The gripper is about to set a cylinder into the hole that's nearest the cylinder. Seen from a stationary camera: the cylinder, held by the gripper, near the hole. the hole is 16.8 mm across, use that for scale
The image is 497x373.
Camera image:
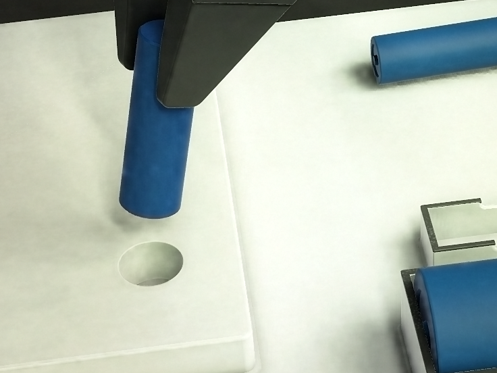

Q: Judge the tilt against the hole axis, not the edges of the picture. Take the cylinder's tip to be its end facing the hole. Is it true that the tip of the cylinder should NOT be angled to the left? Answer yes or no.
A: yes

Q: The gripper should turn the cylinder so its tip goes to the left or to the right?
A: So the tip goes to the right.

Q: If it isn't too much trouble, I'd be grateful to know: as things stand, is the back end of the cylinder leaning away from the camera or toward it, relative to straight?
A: Away

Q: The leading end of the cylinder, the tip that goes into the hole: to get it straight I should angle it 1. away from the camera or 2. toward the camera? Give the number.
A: 1

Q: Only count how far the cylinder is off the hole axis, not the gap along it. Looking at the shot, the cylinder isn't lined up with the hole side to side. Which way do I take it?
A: Left

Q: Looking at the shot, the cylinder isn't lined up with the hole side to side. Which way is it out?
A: Right

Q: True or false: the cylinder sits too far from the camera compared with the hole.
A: True

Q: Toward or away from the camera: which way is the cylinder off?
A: Away from the camera
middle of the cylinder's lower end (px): x=149, y=203
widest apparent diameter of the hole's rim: 65 px
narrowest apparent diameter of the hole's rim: 43 px
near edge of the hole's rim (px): x=153, y=285
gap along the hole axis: 14 mm
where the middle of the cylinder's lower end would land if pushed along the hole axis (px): x=155, y=242
